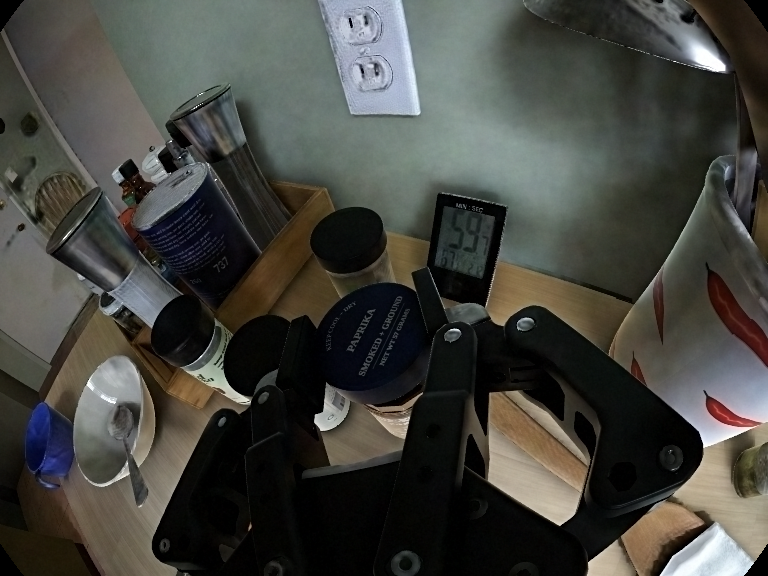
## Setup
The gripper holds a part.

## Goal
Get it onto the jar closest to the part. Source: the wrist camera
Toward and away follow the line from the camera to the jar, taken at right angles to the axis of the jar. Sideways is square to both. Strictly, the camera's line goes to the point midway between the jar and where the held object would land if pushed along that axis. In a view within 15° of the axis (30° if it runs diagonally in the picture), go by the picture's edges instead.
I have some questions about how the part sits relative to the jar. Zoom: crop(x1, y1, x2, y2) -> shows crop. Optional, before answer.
crop(300, 250, 490, 440)
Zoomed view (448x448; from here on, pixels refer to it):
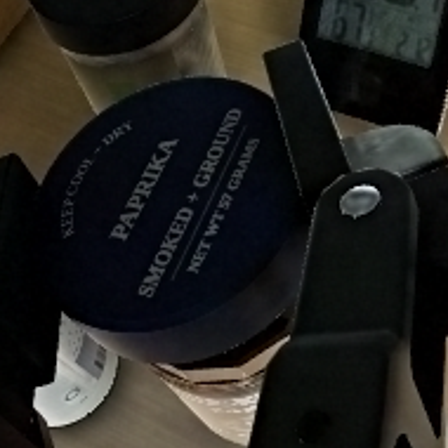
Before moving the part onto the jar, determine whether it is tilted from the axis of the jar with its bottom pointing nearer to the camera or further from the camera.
nearer
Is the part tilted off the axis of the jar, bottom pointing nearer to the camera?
yes
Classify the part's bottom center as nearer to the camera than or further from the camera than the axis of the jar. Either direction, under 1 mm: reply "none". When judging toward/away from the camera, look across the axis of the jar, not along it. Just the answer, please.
nearer
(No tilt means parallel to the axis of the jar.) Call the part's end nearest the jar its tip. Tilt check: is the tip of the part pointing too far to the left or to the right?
right
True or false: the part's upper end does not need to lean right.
false
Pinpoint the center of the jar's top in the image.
(208, 267)
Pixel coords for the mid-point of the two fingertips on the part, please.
(155, 139)
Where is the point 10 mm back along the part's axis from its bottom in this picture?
(164, 201)
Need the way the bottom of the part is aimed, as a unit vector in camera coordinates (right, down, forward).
[0.37, 0.64, 0.68]
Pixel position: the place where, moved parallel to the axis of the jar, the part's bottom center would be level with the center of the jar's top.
(209, 277)
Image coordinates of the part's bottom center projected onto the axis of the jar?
(186, 220)
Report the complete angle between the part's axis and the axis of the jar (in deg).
13°
